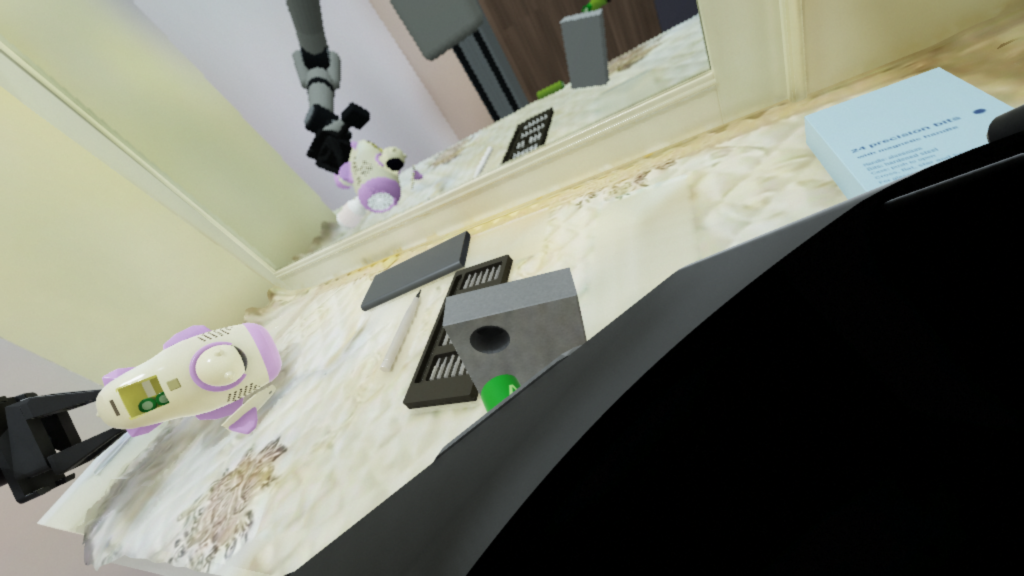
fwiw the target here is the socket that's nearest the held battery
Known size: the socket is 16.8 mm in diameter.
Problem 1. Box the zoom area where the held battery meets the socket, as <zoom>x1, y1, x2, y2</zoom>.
<zoom>400, 270, 560, 430</zoom>
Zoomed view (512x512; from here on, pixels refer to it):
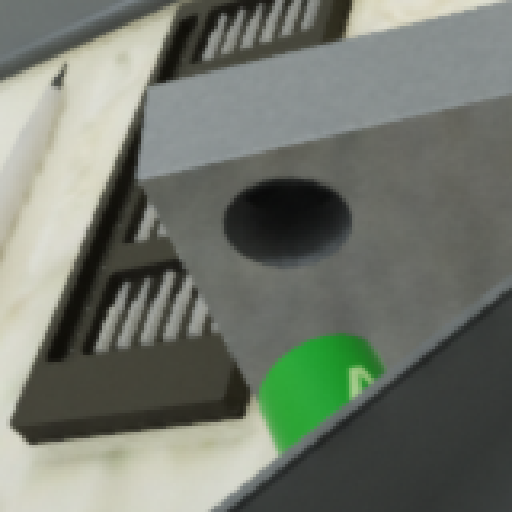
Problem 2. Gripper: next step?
Swing the held battery's tail end 19 degrees left and 7 degrees away from the camera, pivoting on its leading end. Shift the held battery 3.0 mm left and 7.7 mm away from the camera. Then slide it straight in.
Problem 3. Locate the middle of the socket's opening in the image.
[288, 224]
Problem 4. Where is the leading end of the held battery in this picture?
[315, 375]
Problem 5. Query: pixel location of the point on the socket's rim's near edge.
[286, 177]
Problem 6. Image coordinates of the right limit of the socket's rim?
[352, 222]
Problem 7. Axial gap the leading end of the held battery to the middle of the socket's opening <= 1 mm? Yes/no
No
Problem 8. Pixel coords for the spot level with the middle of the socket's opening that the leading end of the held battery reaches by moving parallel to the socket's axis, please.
[310, 181]
